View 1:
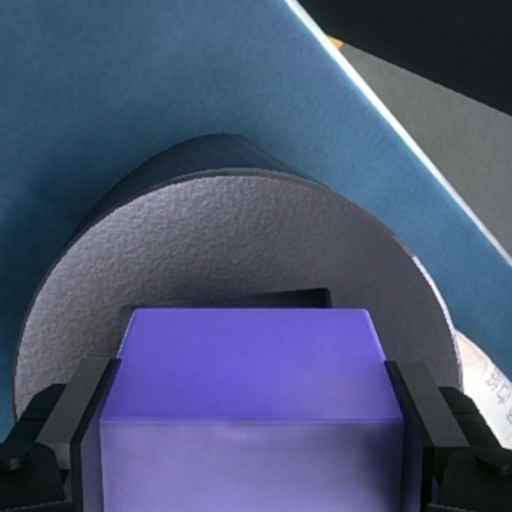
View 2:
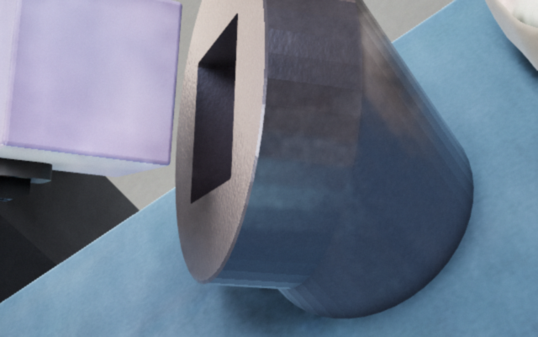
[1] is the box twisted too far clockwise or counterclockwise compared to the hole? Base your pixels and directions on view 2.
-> clockwise

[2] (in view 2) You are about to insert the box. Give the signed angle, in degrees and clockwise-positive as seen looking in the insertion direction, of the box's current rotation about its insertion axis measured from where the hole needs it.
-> +5.2°

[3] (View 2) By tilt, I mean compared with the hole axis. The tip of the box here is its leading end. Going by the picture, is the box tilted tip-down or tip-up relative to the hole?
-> tip-down

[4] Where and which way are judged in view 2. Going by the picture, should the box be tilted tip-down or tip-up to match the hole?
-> tip-up

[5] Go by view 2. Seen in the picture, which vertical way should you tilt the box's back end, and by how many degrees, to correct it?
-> Down, 1.9°

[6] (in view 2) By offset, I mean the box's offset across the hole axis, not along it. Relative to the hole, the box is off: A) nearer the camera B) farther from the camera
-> B

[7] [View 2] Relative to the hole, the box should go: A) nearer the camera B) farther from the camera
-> A

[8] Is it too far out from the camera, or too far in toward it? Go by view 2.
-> Too far out from the camera, 4.3 mm.

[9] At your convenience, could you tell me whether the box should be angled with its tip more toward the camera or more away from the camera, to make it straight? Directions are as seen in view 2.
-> Toward

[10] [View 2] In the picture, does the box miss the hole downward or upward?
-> It misses upward in the picture.
